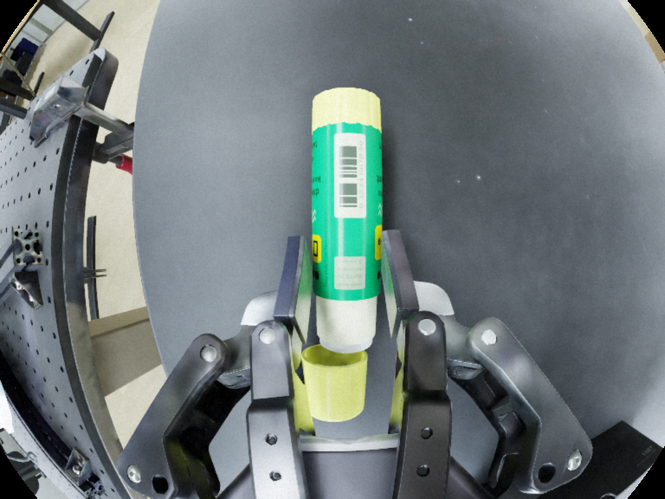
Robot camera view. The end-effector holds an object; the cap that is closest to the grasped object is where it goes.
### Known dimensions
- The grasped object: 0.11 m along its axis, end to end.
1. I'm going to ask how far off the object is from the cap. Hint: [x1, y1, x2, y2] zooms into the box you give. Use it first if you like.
[210, 100, 520, 410]
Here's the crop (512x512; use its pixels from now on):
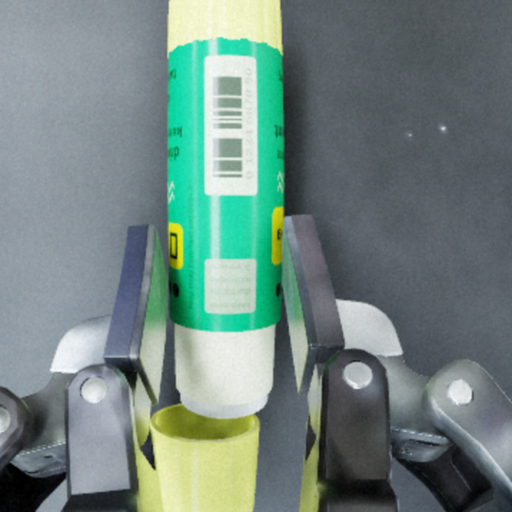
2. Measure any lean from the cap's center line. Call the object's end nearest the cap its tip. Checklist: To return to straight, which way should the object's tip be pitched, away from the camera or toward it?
The tip should be pitched 7° toward the camera.
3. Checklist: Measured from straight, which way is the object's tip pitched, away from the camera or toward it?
The tip is pitched 7° away from the camera.
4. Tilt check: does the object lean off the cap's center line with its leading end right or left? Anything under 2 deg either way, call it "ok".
ok
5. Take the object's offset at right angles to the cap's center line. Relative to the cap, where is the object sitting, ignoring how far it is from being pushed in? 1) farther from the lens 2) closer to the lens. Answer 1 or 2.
1
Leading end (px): [223, 398]
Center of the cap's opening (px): [204, 419]
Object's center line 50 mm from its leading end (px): [225, 221]
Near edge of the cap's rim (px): [203, 440]
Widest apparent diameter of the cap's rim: 98 px
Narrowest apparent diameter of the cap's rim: 36 px
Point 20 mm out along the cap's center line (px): [206, 352]
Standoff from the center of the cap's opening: 5.6 mm
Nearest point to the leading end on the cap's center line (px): [205, 401]
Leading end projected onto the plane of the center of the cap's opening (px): [223, 416]
